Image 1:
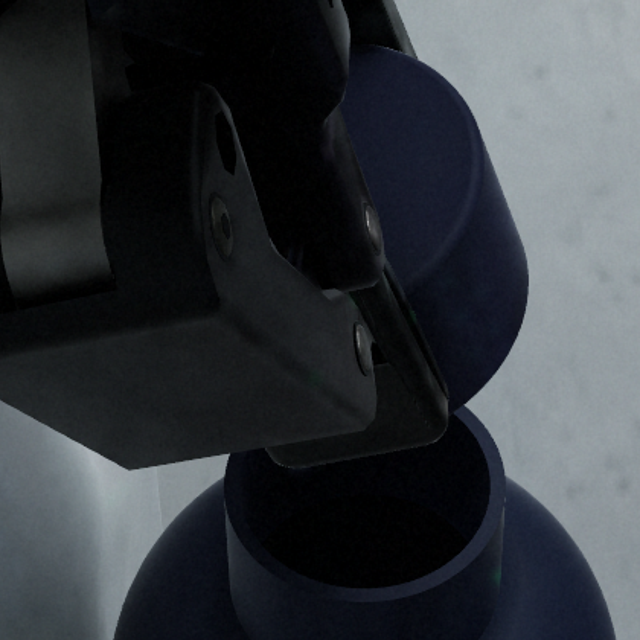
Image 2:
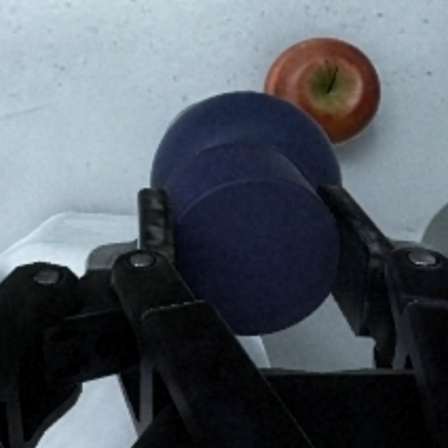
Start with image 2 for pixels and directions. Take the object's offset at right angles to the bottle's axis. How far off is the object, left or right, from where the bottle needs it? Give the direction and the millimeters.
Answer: 10.1 mm left
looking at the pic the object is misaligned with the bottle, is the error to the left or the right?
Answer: to the left
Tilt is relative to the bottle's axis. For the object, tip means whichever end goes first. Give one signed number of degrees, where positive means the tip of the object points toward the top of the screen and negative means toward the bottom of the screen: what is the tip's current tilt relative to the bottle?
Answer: 15
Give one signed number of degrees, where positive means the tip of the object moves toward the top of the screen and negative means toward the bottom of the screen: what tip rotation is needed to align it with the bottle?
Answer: -15
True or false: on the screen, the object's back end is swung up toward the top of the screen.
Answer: False
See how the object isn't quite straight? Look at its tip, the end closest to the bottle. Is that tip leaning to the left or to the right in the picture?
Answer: Left
